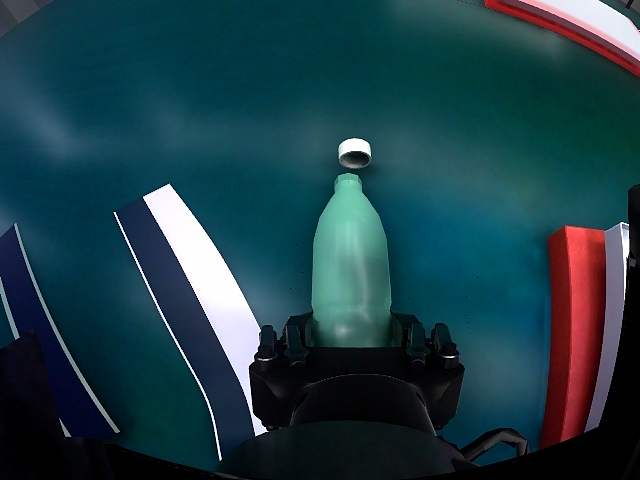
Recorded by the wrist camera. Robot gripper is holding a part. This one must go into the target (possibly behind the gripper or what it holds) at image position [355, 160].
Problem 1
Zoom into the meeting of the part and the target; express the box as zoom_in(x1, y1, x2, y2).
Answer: zoom_in(290, 150, 440, 300)
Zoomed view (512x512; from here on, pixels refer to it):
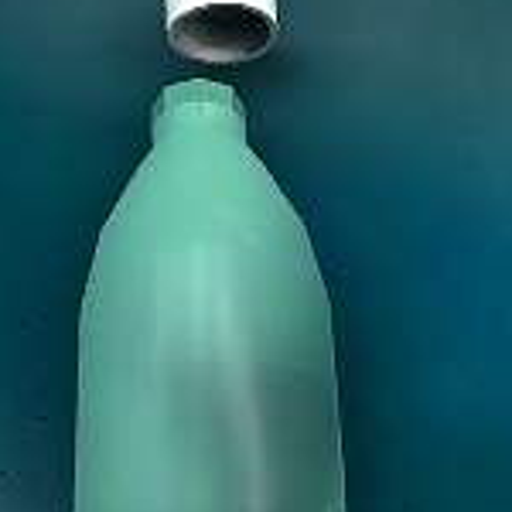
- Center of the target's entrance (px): (222, 34)
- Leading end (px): (197, 107)
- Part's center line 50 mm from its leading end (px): (203, 266)
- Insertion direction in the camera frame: [0.00, -0.94, 0.33]
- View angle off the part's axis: 51 degrees
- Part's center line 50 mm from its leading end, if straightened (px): (204, 279)
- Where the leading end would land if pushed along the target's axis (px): (195, 51)
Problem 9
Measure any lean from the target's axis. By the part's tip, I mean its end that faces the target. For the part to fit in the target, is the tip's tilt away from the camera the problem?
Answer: Yes
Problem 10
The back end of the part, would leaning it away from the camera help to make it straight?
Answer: Yes
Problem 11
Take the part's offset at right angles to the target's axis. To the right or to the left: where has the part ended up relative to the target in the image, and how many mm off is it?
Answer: To the left, 7.8 mm
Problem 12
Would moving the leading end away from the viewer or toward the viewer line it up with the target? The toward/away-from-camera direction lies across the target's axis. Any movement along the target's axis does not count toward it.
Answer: Toward
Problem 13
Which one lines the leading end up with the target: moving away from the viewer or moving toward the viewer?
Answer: Toward
